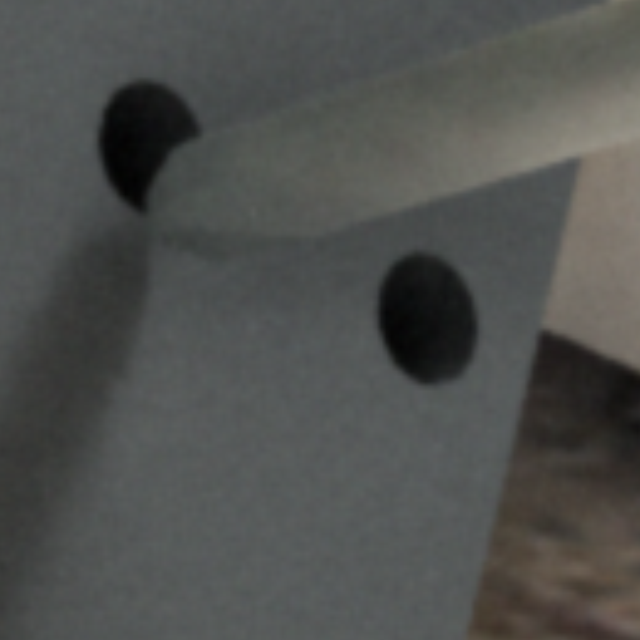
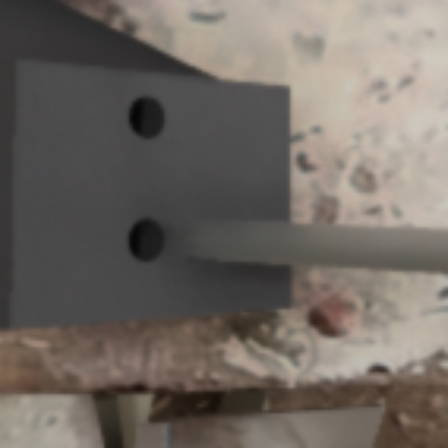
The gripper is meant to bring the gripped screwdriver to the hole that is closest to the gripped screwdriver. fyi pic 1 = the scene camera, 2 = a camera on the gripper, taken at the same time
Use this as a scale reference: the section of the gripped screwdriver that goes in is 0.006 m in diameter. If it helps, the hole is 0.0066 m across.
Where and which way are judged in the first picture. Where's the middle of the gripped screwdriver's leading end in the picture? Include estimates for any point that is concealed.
(157, 217)
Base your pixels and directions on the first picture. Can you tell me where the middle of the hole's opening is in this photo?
(151, 148)
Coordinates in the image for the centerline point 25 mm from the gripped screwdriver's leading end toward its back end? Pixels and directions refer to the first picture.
(497, 109)
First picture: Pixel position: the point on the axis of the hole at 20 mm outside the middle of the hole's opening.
(444, 73)
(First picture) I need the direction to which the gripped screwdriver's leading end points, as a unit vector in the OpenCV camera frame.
[-0.54, 0.21, 0.82]
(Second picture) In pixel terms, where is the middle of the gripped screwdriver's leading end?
(174, 237)
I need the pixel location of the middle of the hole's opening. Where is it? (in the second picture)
(146, 240)
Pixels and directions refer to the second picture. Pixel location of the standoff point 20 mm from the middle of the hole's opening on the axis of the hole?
(236, 233)
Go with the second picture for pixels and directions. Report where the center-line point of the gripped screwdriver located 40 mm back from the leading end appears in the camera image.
(366, 247)
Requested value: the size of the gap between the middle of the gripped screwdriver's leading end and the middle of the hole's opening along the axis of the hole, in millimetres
1.5 mm
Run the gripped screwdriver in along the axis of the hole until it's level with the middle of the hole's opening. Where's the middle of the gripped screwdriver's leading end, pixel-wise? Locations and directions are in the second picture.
(167, 238)
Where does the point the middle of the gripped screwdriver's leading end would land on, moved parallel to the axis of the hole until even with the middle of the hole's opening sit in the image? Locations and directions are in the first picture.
(135, 222)
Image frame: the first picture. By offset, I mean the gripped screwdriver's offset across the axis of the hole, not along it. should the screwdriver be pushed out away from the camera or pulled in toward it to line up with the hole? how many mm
pushed out away from the camera, 2.2 mm
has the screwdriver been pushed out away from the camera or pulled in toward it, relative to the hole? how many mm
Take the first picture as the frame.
pulled in toward the camera, 2.2 mm
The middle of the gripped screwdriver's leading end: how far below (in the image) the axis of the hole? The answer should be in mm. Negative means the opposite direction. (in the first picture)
3.2
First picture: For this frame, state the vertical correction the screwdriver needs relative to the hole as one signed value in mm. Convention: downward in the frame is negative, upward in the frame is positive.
+3.2 mm
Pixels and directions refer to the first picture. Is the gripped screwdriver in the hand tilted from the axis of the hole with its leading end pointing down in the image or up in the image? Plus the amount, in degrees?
Down, 2.4°
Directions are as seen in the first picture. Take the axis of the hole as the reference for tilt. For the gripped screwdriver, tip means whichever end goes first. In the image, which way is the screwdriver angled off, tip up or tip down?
Tip down
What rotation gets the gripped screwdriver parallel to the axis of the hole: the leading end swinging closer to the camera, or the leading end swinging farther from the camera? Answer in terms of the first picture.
Closer
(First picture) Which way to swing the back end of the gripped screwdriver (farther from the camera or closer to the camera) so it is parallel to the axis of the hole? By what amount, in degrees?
Farther, 3.8°
